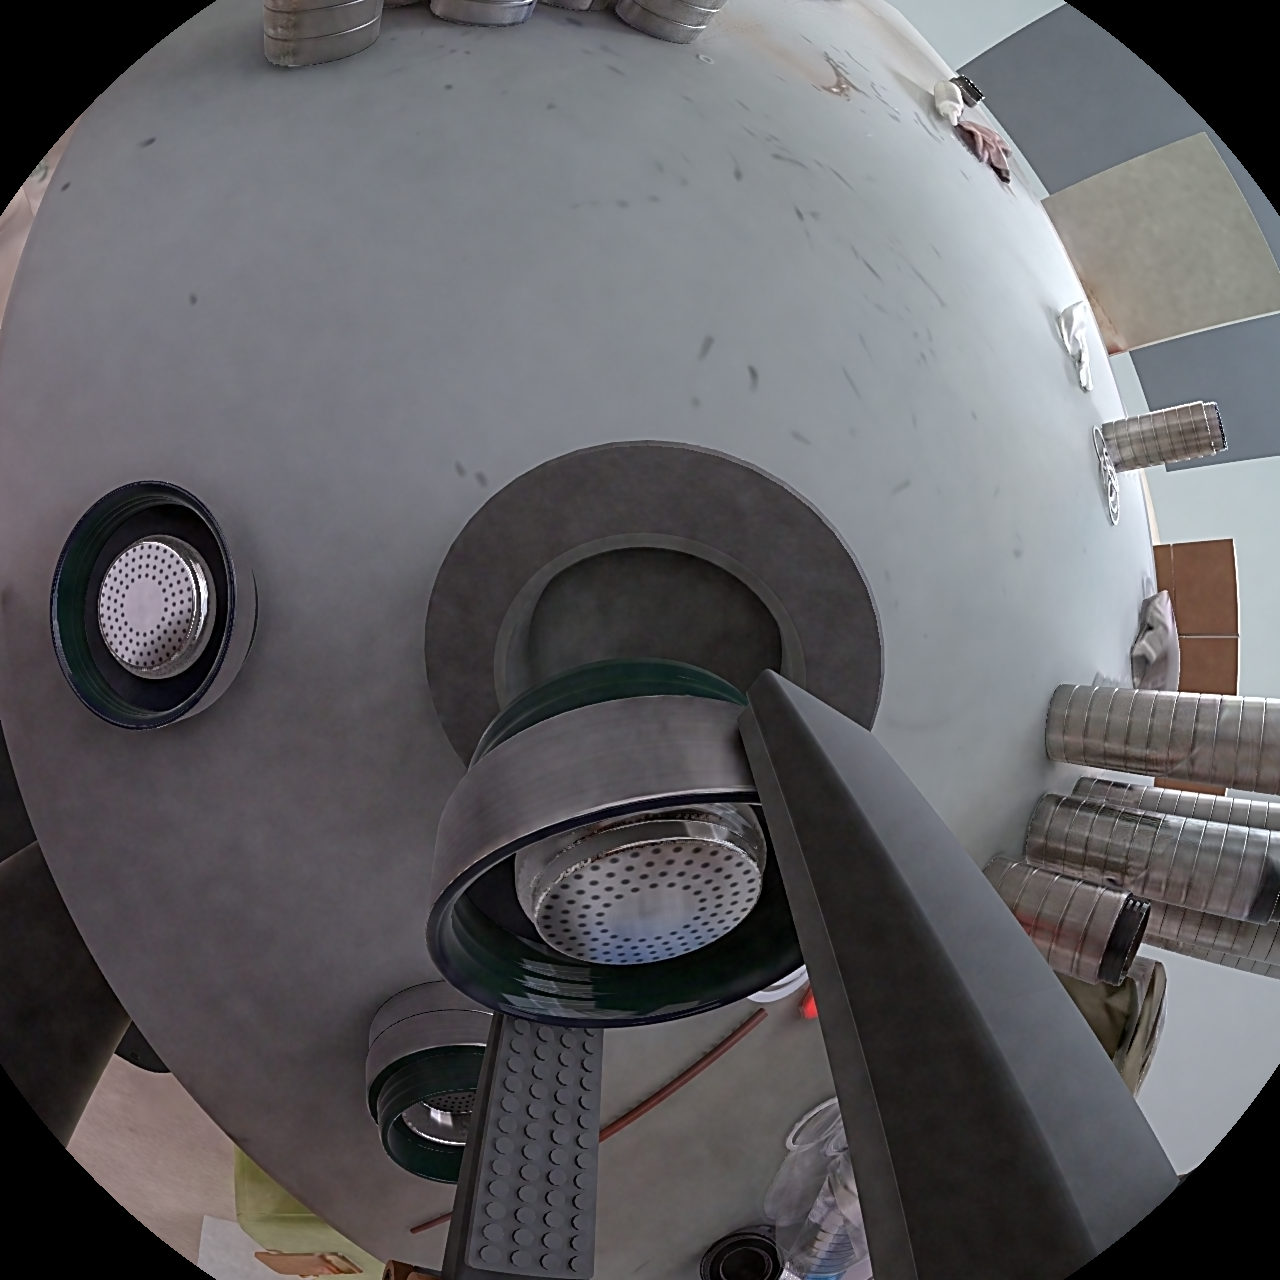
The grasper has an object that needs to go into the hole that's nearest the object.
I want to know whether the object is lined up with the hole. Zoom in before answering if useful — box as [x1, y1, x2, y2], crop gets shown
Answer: [200, 440, 860, 1100]
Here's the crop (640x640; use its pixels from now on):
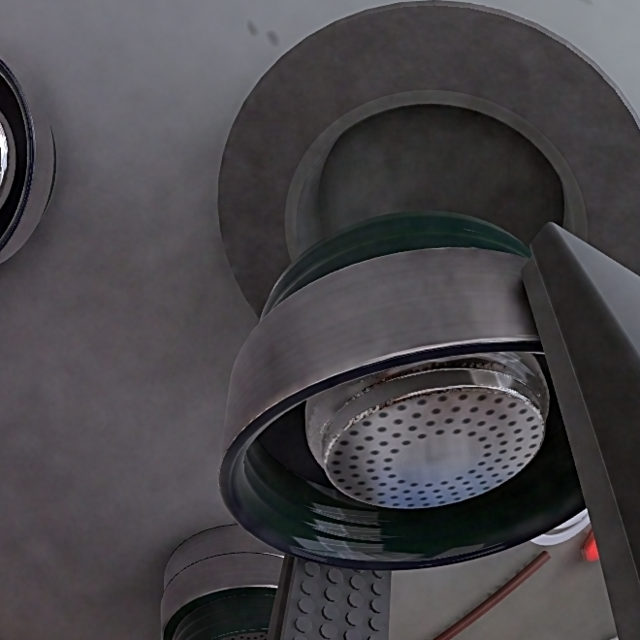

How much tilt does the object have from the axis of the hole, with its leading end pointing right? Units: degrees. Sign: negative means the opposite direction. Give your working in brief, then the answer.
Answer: Leading end at x=410, y=335
30 mm back along its center line: x=437, y=459
If it were straight, that would be at x=385, y=447
The difference has a component of 54.8 px right
At about 6.27 px/mm, that's 54.8 / 6.27 = 8.7 mm
Its back end leans asin(8.7 / 30) = 17° that way, so its leading end points left
=> -17

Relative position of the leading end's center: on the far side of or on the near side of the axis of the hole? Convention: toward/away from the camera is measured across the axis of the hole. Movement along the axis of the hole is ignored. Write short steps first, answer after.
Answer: Leading end at x=410, y=335, hole at x=432, y=245
Gap along the axis ≈ 14.8 mm
Pushed straight in, it lands at x=419, y=296
Its miss has a component of 53.1 px to the far side
Scale that way ≈ 3.88 px/mm
Offset = 53.1 / 3.88 = 13.7 mm
=> far side

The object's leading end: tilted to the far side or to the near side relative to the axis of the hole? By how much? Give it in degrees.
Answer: 4° to the near side

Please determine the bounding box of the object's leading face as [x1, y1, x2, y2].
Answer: [263, 209, 549, 422]

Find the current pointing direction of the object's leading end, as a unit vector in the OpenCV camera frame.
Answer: [-0.17, -0.47, 0.87]
